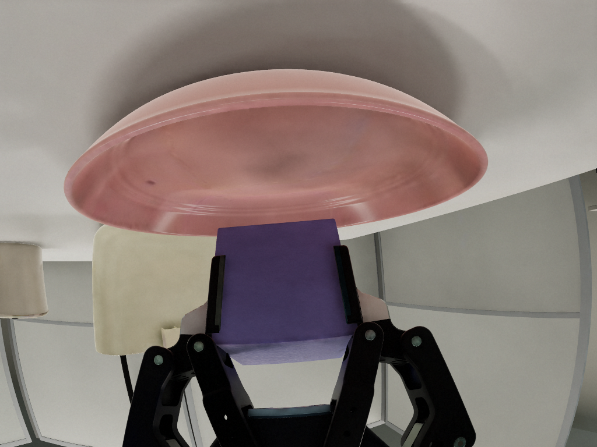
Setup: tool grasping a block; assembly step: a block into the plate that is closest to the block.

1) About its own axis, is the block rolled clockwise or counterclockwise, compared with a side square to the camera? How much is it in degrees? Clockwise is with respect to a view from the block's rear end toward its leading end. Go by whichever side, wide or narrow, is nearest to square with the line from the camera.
counterclockwise, 3°

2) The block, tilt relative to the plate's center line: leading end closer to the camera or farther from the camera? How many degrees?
farther, 29°

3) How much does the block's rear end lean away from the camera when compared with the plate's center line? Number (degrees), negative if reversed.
-29

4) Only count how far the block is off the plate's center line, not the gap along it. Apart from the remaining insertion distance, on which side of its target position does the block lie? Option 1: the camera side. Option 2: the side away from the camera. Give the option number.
2

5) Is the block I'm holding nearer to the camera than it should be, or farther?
It's farther than it should be.

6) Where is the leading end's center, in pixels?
(280, 252)

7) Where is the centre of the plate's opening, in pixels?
(278, 211)

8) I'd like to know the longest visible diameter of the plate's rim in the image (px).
410 px

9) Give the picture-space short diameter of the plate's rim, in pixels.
123 px

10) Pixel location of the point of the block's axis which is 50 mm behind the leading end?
(285, 335)

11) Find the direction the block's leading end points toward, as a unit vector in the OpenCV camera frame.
[-0.08, -0.79, 0.60]

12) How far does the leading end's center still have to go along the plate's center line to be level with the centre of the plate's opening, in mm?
19.6 mm

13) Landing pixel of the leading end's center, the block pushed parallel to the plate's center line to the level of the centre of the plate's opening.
(277, 219)
